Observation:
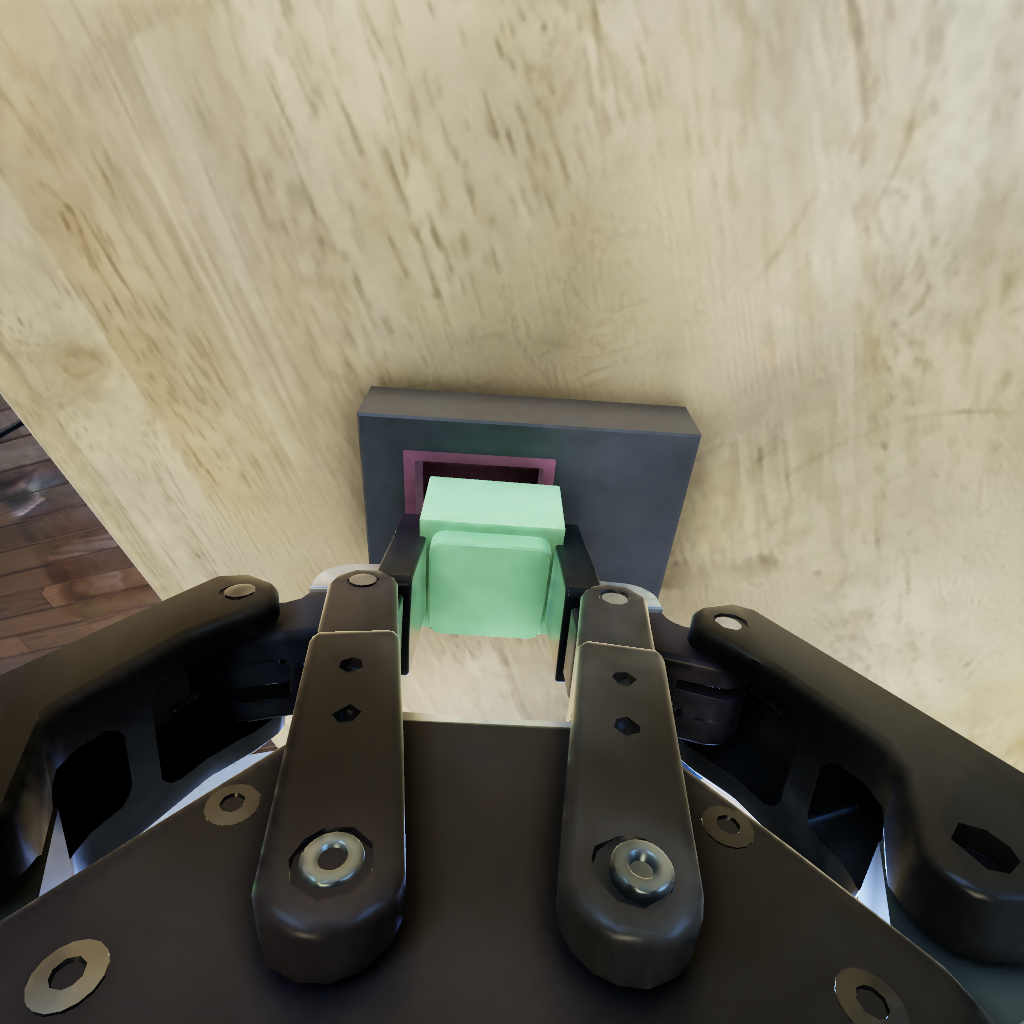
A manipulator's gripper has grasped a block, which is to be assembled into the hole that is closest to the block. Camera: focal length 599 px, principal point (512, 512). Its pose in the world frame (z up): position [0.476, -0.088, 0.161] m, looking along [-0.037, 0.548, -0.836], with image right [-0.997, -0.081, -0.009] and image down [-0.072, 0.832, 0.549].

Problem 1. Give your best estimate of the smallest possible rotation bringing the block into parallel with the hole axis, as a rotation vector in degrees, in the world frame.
[-1, 0, 0]

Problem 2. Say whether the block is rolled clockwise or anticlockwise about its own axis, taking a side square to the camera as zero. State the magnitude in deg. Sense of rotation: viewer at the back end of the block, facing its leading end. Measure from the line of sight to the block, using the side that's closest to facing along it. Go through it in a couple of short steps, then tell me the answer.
Across its leading end, its midline runs from (429, 529) to (552, 538)
Square to the camera, that would run from (429, 530) to (552, 536)
So it's rolled about 1° clockwise
So: 1 degree clockwise

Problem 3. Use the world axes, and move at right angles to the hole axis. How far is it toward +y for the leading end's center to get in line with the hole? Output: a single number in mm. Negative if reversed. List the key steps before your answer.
Move to the right ≈ -3.9 mm, along [-1.00, 0.01, 0.00]
Move further from the camera ≈ -0.1 mm, along [0.01, 1.00, 0.00]
y: -3.9 × 0.01 + -0.1 × 1.0 = -0.1 mm
So: -0.1

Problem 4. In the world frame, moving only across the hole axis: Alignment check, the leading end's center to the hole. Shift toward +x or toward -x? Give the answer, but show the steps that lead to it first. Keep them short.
Move to the right ≈ -3.9 mm, along [-1.00, 0.01, 0.00]
Move further from the camera ≈ -0.1 mm, along [0.01, 1.00, 0.00]
x: -3.9 × -1.0 + -0.1 × 0.01 = 3.9 mm
So: +x

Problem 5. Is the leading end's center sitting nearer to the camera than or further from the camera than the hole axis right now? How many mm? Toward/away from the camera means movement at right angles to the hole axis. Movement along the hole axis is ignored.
0.1 mm further

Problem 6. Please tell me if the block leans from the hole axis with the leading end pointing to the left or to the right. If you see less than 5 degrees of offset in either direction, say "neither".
neither
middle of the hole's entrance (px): (477, 517)
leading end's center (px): (490, 533)
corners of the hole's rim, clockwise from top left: (414, 460), (543, 468), (532, 568), (417, 562)
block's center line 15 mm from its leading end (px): (488, 569)
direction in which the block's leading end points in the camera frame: [0.00, -0.54, 0.84]
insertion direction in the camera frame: [0.01, -0.55, 0.84]
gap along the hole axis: 6.5 mm
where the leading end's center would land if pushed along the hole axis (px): (491, 519)
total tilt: 1 degree
